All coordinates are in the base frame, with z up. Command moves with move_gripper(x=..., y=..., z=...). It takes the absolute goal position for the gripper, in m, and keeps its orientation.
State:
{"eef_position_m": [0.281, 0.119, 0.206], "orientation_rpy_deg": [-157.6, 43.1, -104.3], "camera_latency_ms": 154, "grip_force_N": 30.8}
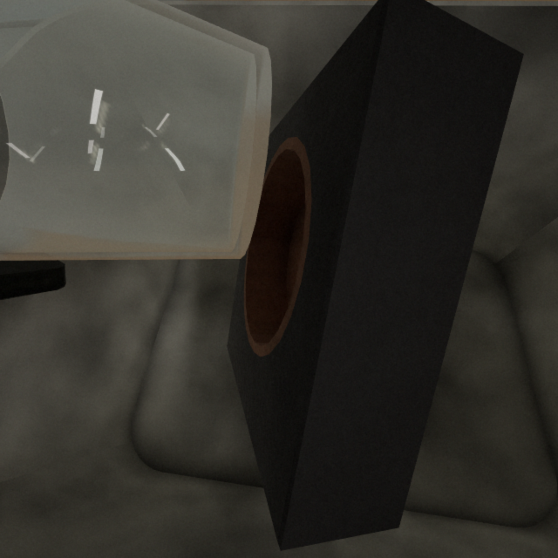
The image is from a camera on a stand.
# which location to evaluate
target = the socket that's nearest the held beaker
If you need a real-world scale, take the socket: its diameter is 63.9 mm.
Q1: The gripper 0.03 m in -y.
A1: move_gripper(x=0.281, y=0.089, z=0.206)
